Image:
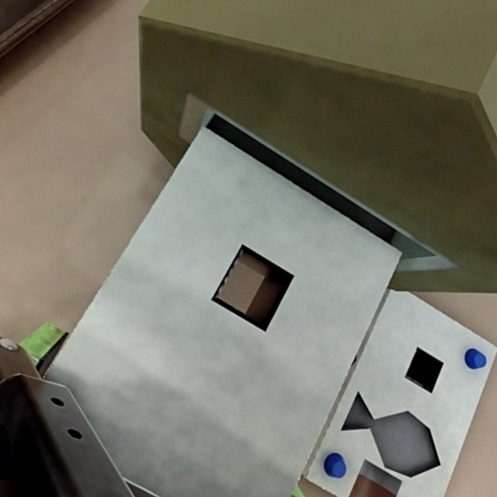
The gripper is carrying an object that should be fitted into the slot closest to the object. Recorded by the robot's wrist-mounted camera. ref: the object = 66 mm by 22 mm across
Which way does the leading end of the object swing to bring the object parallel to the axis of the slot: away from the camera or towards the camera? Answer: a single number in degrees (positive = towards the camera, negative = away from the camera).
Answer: -1
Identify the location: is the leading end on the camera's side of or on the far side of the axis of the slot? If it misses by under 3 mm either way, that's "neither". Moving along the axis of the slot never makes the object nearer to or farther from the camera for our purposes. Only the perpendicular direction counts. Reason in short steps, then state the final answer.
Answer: Leading end at [291, 197], slot at [304, 194]
Gap along the axis ≈ 1.3 mm
Pushed straight in, it lands at [293, 194]
Its miss has a component of 4.7 px away from the camera
Scale that way ≈ 1.23 px/mm
Offset = 4.7 / 1.23 = 3.8 mm
Final answer: far side
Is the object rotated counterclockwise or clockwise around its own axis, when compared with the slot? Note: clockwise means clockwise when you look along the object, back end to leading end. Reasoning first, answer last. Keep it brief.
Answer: Across its leading end, its midline runs from [197, 138] to [380, 254]
Matched to the slot, that would run from [196, 139] to [382, 254]
So it's rolled about 2° clockwise
Final answer: clockwise
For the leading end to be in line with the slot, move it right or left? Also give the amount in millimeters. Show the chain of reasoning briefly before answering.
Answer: Leading end at [291, 197], slot at [304, 194]
Gap along the axis ≈ 1.3 mm
Pushed straight in, it lands at [293, 194]
Its miss has a component of 10.2 px left
Scale that way ≈ 3.42 px/mm
Offset = 10.2 / 3.42 = 3.0 mm
Final answer: 3.0 mm right
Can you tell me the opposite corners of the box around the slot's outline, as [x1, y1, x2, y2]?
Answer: [194, 108, 437, 261]
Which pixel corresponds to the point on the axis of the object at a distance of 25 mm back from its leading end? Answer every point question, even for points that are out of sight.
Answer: [251, 270]
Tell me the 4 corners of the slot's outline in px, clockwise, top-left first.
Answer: [207, 108], [437, 255], [380, 261], [194, 144]
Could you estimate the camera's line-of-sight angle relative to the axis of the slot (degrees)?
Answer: 68
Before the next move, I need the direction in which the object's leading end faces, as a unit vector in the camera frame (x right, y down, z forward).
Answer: [0.49, -0.84, 0.23]
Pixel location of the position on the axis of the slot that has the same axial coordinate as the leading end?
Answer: [302, 198]
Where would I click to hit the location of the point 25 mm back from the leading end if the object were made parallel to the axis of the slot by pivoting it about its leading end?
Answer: [251, 270]
